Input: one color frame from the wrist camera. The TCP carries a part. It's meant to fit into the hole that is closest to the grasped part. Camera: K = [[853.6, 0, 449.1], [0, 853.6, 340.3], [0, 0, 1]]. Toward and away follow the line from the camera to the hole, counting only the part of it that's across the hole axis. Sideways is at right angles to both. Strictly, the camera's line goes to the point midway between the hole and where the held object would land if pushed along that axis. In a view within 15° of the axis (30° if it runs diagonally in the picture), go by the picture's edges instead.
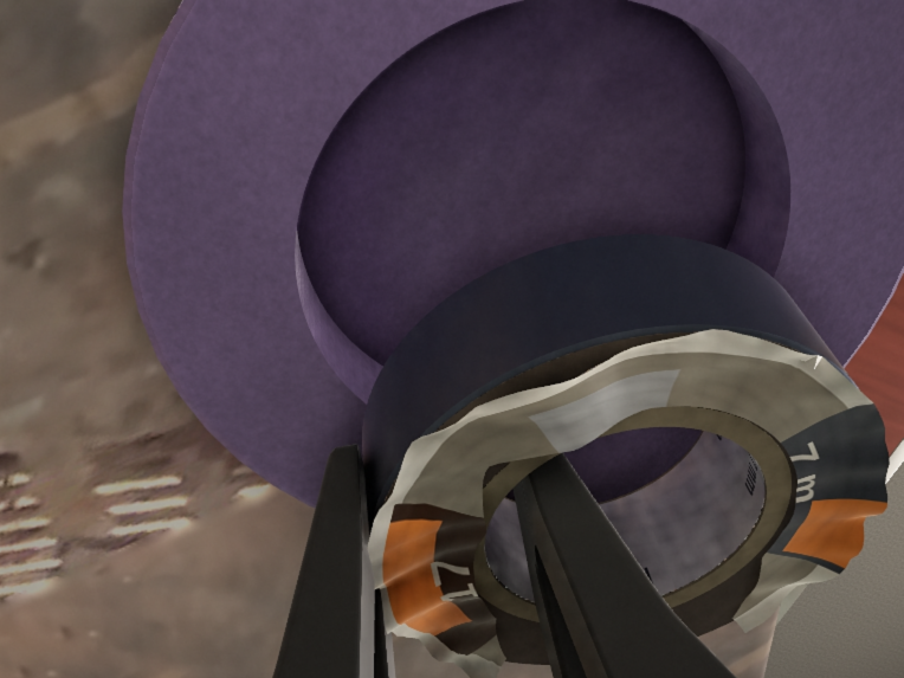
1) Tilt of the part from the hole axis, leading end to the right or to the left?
right
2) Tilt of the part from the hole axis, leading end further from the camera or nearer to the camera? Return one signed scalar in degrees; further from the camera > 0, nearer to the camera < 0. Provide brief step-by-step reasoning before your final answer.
If it were straight, the part would be seen about 43° from end-on
It's seen about 48° from end-on
Its tail end leans 48 - 43 = 5° further from the camera, so its leading end points nearer to the camera
Answer: -5
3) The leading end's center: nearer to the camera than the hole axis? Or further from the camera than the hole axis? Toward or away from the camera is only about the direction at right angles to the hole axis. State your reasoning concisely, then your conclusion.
Leading end at (588, 424), hole at (549, 259)
Gap along the axis ≈ 5.9 mm
Pushed straight in, it lands at (576, 398)
Its miss has a component of 137.0 px further from the camera
Scale that way ≈ 6.04 px/mm
Offset = 137.0 / 6.04 = 22.7 mm
Answer: further
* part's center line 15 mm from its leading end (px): (619, 511)
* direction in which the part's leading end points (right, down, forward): [-0.13, -0.63, 0.77]
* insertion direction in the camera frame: [-0.14, -0.55, 0.83]
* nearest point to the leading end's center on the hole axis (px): (560, 282)
